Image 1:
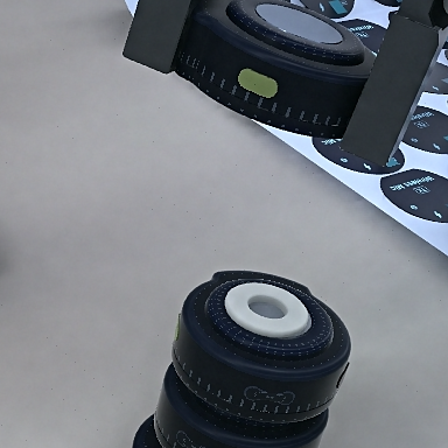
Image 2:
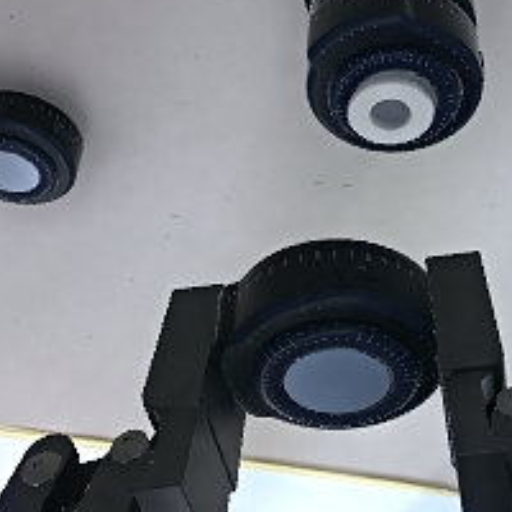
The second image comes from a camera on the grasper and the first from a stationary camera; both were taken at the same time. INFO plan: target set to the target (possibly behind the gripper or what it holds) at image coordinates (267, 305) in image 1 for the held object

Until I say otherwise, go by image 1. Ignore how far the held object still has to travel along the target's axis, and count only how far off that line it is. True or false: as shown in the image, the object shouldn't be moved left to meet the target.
True
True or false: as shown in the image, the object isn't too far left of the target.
False
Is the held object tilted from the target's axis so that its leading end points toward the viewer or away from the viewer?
Toward
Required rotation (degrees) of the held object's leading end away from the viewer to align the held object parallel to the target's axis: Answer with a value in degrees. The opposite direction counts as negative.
7
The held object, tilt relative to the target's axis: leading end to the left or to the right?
Left
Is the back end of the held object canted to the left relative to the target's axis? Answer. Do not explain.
No
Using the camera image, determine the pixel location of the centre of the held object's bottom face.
(268, 94)
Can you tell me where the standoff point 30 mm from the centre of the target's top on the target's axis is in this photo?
(313, 149)
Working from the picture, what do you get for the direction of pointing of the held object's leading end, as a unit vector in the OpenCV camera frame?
[-0.34, 0.84, 0.42]
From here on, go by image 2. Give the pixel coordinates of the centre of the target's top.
(390, 115)
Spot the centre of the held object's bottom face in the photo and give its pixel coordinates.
(330, 312)
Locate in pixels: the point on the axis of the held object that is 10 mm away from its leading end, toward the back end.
(330, 370)
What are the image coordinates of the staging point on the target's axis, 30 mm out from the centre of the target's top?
(393, 264)
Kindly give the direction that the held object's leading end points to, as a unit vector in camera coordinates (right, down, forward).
[-0.02, -0.69, 0.72]
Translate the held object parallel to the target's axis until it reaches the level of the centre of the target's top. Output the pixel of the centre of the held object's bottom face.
(336, 124)
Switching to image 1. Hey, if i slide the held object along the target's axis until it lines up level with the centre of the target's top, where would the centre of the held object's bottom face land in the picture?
(215, 289)
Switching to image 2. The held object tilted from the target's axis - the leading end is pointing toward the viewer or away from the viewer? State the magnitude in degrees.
8° away
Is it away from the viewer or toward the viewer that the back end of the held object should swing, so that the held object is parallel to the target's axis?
Away
